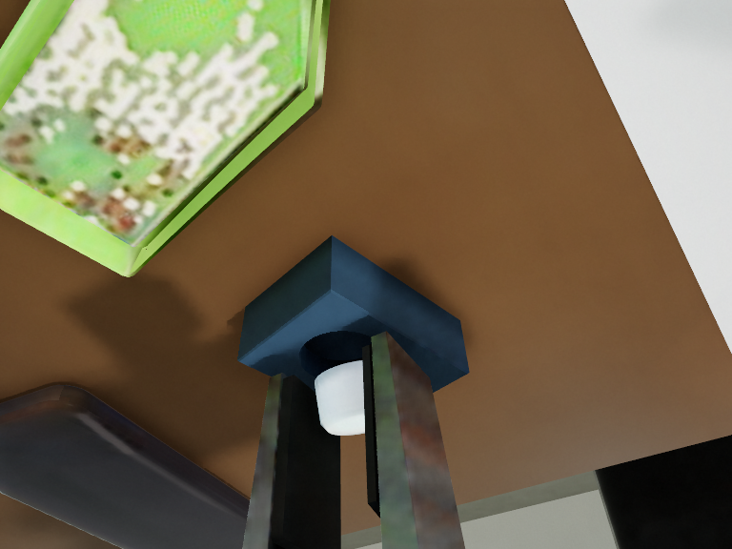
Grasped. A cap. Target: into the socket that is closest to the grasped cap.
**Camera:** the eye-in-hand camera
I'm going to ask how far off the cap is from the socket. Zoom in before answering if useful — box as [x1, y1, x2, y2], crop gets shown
[280, 300, 460, 480]
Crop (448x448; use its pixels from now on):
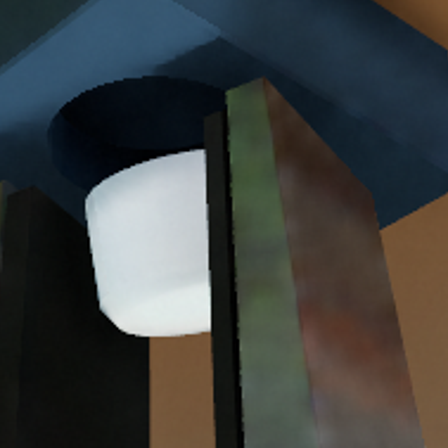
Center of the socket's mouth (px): (154, 144)
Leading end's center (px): (187, 188)
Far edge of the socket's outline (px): (155, 204)
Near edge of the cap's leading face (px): (192, 150)
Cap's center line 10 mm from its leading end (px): (203, 279)
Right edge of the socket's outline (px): (262, 142)
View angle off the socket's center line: 54°
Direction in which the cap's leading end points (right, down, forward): [-0.18, -0.86, 0.48]
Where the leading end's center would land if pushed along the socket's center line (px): (186, 141)
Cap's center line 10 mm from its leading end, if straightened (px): (188, 271)

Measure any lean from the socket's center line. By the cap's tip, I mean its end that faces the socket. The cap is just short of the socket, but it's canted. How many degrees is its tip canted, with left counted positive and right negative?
+9°

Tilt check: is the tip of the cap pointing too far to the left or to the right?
left

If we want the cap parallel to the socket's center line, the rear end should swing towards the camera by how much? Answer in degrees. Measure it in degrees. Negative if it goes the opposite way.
14

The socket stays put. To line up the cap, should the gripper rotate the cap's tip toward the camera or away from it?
Rotate the tip 14° away from the camera.
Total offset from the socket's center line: 4 mm
